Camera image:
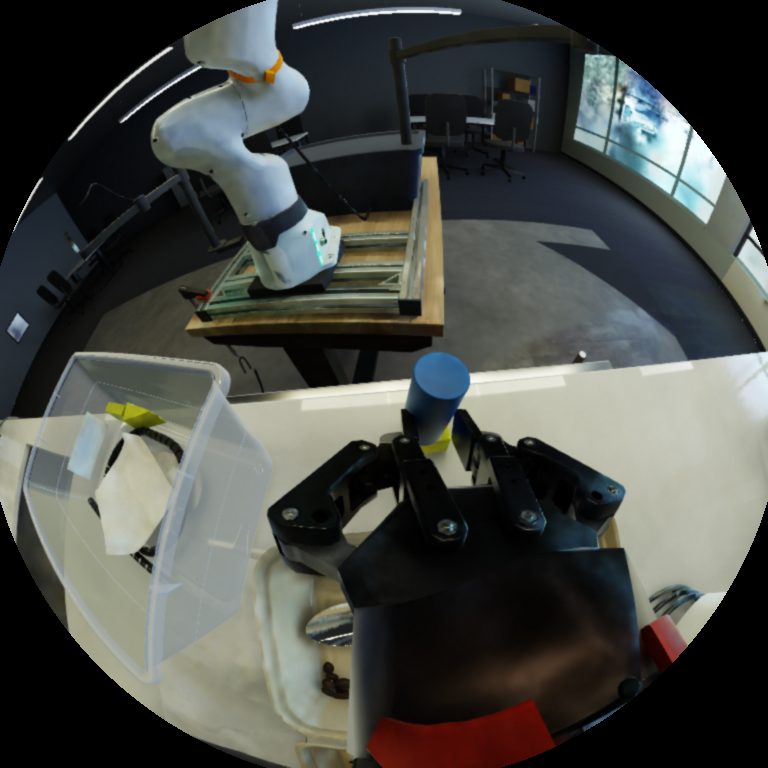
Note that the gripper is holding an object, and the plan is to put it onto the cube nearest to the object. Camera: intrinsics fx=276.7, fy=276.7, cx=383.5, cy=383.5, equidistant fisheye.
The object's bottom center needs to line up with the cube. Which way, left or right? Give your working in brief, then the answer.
Bottom at (422, 425), cube at (428, 424)
Gap along the axis ≈ 5.9 mm
Pushed straight on, it lands at (422, 428)
Its miss has a component of 5.8 px left
Scale that way ≈ 1.4 px/mm
Offset = 5.8 / 1.4 = 4.1 mm
=> right

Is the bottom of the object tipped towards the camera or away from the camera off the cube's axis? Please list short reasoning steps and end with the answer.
Bottom at (422, 425)
50 mm back along its center line: (439, 386)
If it were straight, that would be at (423, 390)
The difference has a component of 5.5 px away from the camera
At about 1.62 px/mm, that's 5.5 / 1.62 = 3.4 mm
Its upper end leans asin(3.4 / 50) = 4° that way, so its bottom points towards the camera
=> towards

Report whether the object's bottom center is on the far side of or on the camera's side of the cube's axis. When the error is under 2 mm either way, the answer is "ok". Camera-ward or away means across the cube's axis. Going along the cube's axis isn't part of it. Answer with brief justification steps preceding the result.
Bottom at (422, 425), cube at (428, 424)
Gap along the axis ≈ 5.9 mm
Pushed straight on, it lands at (422, 428)
Its miss has a component of 5.0 px towards the camera
Scale that way ≈ 1.3 px/mm
Offset = 5.0 / 1.3 = 3.8 mm
=> camera's side

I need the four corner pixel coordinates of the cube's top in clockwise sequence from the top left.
(406, 409), (443, 403), (451, 439), (411, 445)

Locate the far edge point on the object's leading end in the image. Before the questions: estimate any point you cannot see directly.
(423, 406)

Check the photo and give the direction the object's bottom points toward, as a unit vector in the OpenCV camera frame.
[-0.06, 0.55, 0.83]

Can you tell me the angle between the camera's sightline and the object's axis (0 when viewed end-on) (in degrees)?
27

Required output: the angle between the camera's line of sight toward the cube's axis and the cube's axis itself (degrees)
22
